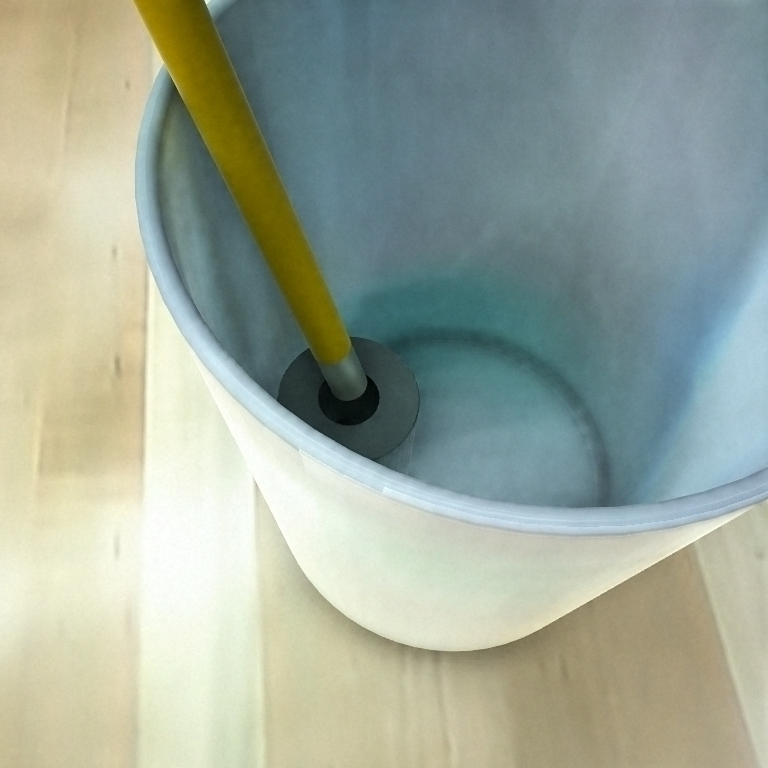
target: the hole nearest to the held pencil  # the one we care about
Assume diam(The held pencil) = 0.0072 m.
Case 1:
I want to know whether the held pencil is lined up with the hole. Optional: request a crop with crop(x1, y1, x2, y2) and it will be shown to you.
crop(270, 290, 450, 470)
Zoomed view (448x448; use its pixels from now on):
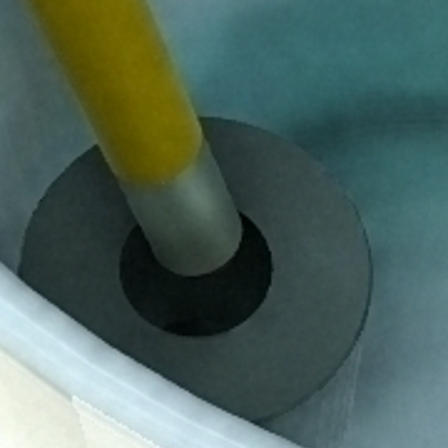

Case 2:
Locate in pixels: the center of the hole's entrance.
[196, 266]

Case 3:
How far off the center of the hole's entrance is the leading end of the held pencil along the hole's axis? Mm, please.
3.6 mm

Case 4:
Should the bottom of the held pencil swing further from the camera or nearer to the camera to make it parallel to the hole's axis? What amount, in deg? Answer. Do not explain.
further, 5°

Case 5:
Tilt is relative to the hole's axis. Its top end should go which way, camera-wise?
Toward the camera.

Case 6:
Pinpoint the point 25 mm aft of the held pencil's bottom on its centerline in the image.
[115, 61]

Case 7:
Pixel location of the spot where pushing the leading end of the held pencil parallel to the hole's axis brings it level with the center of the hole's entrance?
[203, 269]

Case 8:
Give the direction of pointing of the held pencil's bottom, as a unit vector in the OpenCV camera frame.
[0.21, 0.51, 0.83]

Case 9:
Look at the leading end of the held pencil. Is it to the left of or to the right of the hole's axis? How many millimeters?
right, 0.6 mm

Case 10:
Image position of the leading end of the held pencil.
[203, 248]

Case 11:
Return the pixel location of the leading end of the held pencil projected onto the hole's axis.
[196, 246]

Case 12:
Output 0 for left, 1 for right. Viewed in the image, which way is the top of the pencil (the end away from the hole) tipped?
0
